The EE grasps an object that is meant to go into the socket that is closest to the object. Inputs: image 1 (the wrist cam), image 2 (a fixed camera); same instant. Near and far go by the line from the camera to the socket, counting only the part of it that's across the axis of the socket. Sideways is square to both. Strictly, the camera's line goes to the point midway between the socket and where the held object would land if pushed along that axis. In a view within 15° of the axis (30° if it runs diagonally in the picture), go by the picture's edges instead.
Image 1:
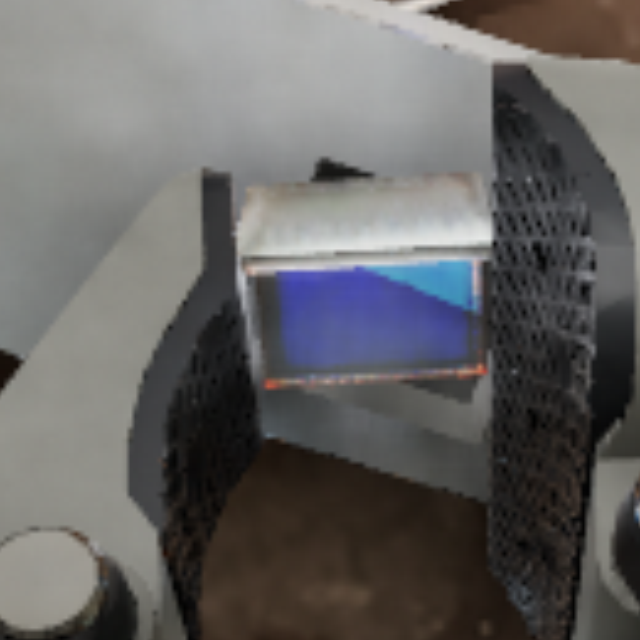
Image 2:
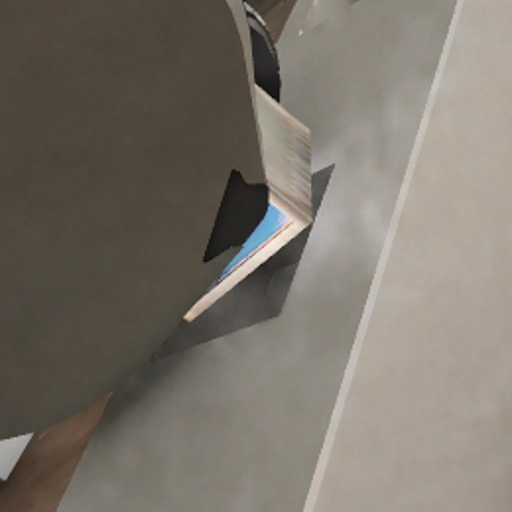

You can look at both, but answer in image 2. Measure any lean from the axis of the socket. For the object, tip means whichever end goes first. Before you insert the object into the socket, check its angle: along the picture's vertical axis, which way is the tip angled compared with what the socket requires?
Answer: Up
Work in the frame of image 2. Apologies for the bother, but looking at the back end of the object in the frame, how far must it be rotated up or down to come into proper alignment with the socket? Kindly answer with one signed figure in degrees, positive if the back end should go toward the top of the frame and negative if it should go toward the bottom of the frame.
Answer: +3°
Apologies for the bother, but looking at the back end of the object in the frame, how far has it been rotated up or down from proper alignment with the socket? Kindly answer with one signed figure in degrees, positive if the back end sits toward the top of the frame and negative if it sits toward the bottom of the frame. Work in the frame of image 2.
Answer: -3°
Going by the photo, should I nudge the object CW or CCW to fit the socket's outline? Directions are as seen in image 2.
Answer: Nudge it 22° CW.
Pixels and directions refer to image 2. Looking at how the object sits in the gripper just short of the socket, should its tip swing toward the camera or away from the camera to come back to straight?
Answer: Its tip should swing 2° away from the camera.
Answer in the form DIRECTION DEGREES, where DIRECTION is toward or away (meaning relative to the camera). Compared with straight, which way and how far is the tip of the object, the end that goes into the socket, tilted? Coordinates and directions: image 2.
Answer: toward 2
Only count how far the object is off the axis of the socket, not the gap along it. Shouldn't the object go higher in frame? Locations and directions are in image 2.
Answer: No
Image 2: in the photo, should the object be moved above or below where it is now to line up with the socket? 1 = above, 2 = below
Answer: 2
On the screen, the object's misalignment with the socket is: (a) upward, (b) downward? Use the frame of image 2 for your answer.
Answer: (a) upward
